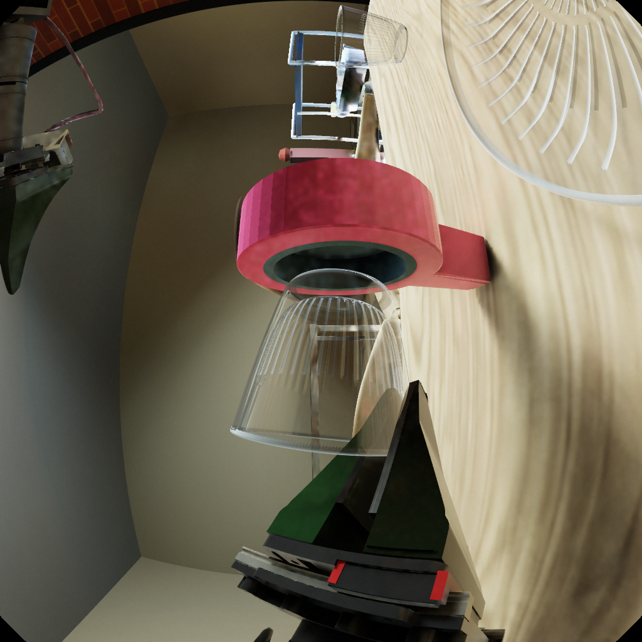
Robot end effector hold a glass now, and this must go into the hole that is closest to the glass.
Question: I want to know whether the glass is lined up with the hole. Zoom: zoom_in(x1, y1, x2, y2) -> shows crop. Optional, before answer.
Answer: zoom_in(170, 210, 490, 530)
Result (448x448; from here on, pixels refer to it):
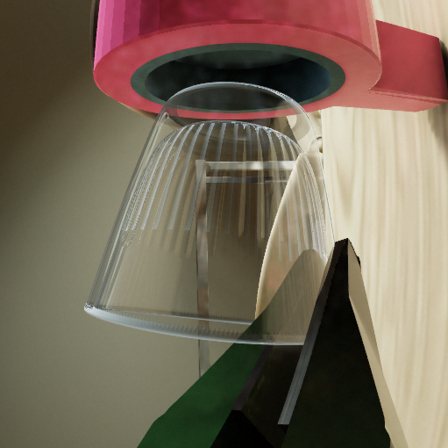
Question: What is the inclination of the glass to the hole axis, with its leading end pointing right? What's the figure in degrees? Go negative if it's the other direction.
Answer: 6
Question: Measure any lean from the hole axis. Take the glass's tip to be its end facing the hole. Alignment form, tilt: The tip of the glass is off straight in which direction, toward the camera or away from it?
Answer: The tip is off straight by 11° away from the camera.
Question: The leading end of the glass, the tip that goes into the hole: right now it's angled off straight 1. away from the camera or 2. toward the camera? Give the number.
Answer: 1
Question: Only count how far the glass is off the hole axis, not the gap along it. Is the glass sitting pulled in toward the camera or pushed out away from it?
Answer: Pushed out away from the camera, 13.1 mm.
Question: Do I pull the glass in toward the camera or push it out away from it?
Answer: Pull it in toward the camera, 13.1 mm.
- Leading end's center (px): (236, 116)
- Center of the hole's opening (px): (238, 86)
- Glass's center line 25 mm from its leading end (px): (230, 179)
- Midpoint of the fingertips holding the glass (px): (341, 272)
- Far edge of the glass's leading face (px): (236, 142)
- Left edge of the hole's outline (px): (146, 89)
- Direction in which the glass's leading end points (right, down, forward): [0.11, -0.94, 0.33]
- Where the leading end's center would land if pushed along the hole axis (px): (236, 97)
